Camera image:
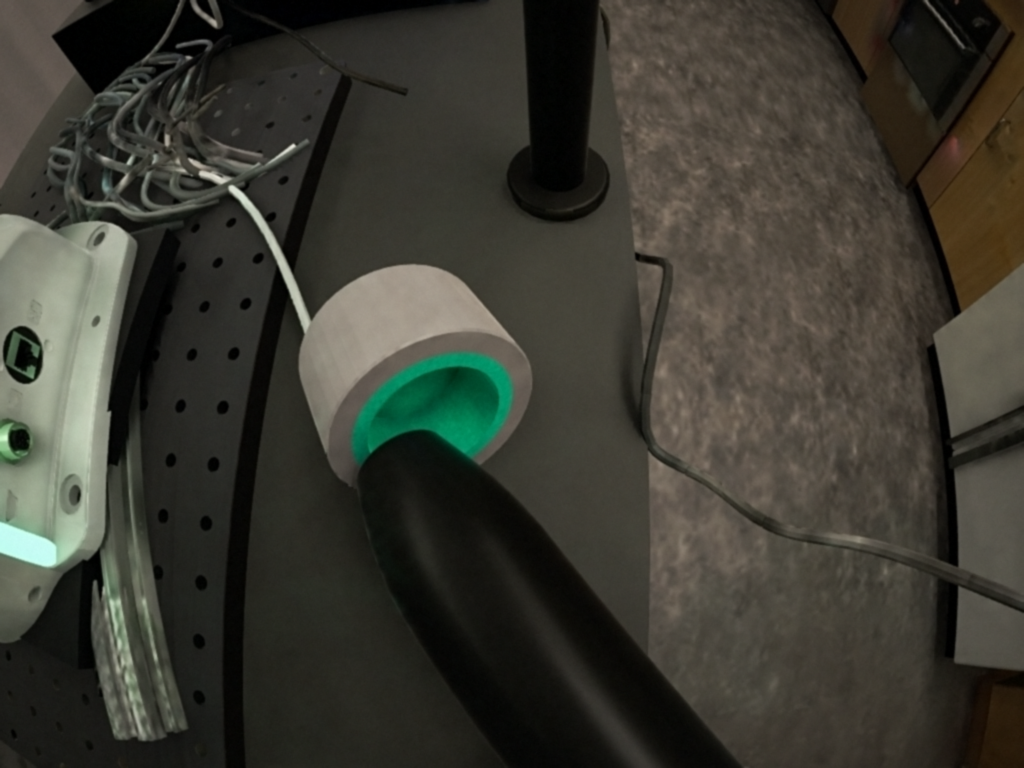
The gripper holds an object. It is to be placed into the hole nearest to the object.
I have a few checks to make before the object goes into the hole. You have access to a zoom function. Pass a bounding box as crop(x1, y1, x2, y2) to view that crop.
crop(150, 170, 740, 760)
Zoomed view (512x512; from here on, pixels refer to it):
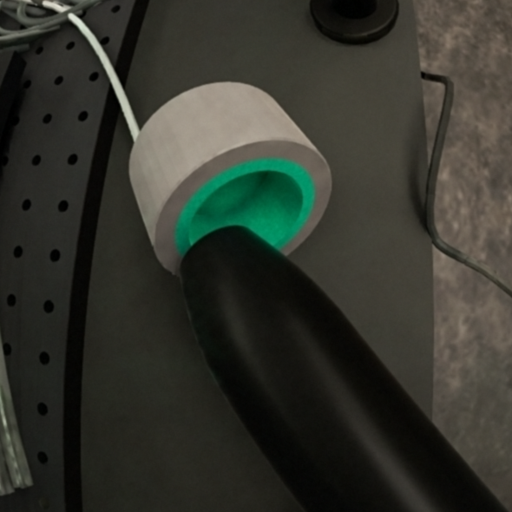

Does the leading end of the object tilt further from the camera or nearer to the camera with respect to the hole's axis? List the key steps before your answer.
If it were straight, the object would be seen about 53° from end-on
It's seen about 61° from end-on
Its rear end leans 61 - 53 = 8° further from the camera, so its leading end points nearer to the camera
Answer: nearer

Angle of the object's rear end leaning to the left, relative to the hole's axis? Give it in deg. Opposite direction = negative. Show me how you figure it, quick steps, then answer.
Leading end at (214, 251)
50 mm back along its center line: (311, 392)
If it were straight, that would be at (292, 397)
The difference has a component of 17.0 px to the right
At about 3.98 px/mm, that's 17.0 / 3.98 = 4.3 mm
Its rear end leans asin(4.3 / 50) = 5° that way, so its leading end points to the left
Answer: -5

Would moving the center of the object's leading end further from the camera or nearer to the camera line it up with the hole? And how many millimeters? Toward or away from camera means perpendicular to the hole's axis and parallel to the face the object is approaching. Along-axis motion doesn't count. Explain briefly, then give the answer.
Leading end at (214, 251), hole at (248, 220)
Gap along the axis ≈ 4.0 mm
Pushed straight in, it lands at (209, 241)
Its miss has a component of 0.9 px further from the camera
Scale that way ≈ 2.05 px/mm
Offset = 0.9 / 2.05 = 0.4 mm
Answer: nearer, 0.4 mm

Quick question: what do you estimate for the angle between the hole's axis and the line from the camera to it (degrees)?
52 degrees

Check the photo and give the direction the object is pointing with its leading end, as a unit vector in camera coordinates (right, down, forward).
[-0.58, -0.67, 0.47]
